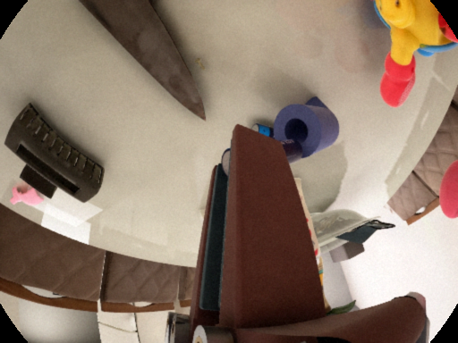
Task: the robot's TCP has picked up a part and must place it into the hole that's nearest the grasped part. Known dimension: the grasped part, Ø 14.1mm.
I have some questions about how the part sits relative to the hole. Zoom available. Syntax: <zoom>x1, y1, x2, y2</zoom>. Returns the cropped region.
<zoom>250, 90, 350, 190</zoom>
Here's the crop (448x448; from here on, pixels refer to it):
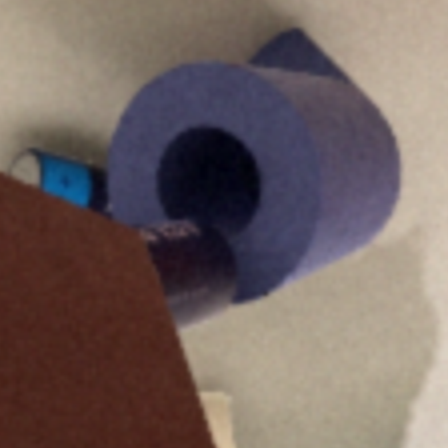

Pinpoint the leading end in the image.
[193, 271]

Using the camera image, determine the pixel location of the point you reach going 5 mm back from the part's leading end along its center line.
[174, 275]

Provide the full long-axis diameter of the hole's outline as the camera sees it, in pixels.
118 px

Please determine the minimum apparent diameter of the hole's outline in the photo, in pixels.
103 px

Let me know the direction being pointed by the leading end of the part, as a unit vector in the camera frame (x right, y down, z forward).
[0.76, -0.20, 0.62]

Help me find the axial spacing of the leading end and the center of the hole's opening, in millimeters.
7 mm

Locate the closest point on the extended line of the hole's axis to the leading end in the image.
[182, 188]

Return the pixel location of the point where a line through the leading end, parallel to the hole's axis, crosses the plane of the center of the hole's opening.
[216, 263]

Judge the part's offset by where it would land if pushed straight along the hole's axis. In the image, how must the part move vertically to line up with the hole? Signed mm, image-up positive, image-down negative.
+11 mm

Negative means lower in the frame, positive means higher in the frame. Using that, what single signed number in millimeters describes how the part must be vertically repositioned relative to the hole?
+11 mm

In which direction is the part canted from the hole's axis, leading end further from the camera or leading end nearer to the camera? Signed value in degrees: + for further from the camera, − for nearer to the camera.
-1.4
